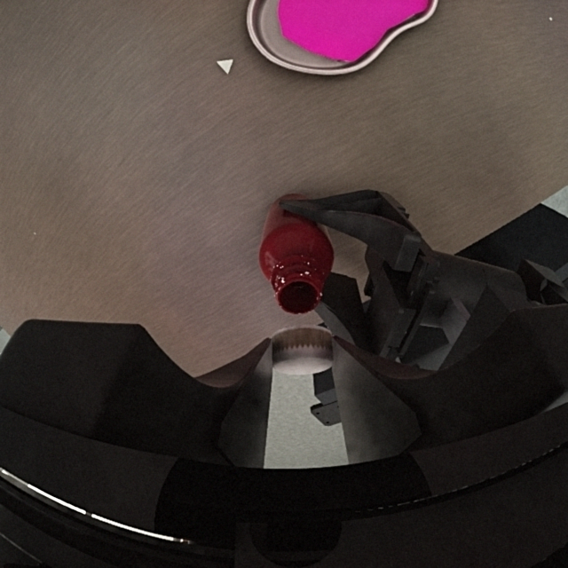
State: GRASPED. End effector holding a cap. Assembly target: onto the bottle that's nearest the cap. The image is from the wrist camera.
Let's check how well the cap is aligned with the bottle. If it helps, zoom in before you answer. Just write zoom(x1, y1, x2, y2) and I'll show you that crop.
zoom(230, 230, 390, 390)
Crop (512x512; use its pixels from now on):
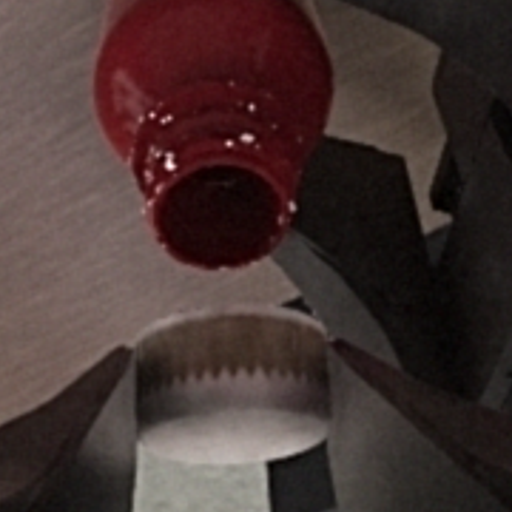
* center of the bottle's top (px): (221, 217)
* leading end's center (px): (229, 345)
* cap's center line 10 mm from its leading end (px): (233, 406)
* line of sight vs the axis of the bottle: 35°
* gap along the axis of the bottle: 27.3 mm
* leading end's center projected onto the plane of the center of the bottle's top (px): (224, 241)
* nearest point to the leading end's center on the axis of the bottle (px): (227, 320)
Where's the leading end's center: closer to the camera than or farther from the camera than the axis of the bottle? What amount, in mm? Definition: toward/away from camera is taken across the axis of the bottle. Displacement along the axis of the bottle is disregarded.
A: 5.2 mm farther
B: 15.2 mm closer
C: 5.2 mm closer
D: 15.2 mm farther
A
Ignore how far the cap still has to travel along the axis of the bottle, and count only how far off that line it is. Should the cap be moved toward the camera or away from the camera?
toward the camera
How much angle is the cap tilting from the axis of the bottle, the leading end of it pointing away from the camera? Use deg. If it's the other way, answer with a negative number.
-24
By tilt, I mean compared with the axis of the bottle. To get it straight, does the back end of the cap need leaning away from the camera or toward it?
Toward the camera
